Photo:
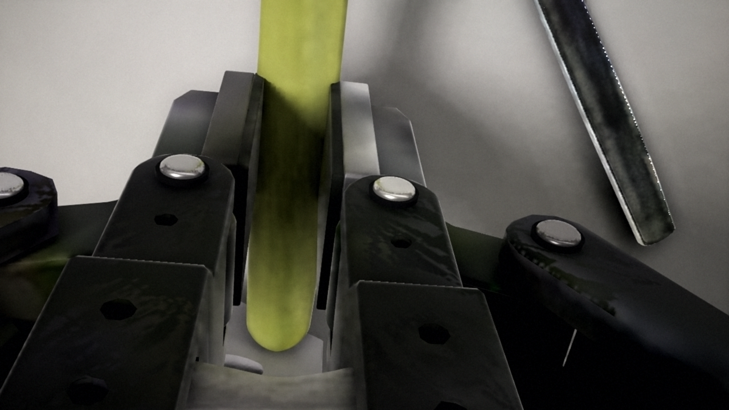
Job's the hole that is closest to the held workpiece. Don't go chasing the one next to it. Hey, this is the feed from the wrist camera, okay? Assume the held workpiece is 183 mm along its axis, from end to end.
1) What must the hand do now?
Move the held workpiece 10 mm to the left and 8 mm toward the viewer. Then guide it straight in.
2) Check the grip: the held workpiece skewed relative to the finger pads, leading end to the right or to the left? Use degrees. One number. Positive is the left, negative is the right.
0
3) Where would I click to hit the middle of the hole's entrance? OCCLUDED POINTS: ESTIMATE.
(223, 368)
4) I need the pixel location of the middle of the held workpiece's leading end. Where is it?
(276, 340)
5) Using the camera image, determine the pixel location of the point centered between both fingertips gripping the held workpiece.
(294, 128)
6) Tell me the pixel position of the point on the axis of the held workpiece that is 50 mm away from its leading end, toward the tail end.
(294, 120)
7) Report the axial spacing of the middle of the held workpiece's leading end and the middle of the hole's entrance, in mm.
1 mm
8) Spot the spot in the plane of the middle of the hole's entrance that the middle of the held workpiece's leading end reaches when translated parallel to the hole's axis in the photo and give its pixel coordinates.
(276, 343)
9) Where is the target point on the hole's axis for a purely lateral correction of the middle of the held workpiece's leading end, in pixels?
(223, 365)
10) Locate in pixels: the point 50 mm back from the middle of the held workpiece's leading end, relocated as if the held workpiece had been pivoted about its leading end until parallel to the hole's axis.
(296, 119)
